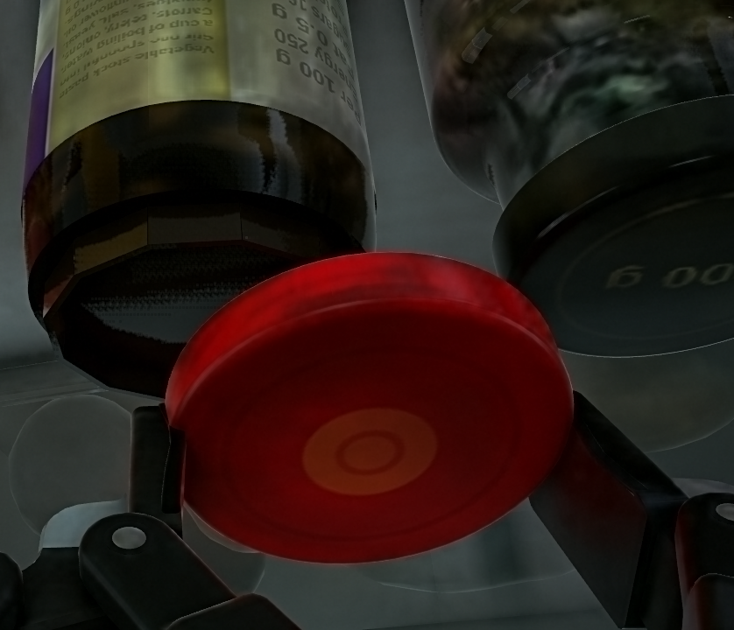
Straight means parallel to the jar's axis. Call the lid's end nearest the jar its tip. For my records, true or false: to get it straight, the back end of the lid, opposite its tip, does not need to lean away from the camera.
False
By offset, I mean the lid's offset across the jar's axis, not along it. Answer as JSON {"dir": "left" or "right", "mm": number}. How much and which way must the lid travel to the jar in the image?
{"dir": "left", "mm": 25.9}
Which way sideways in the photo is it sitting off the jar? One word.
right
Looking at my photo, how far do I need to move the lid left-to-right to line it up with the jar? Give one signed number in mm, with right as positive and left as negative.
-25.9 mm
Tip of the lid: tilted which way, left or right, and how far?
2.5° to the left
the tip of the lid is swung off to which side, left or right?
left
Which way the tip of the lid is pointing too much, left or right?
It points too much to the left.
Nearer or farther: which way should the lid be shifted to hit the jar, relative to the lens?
Farther
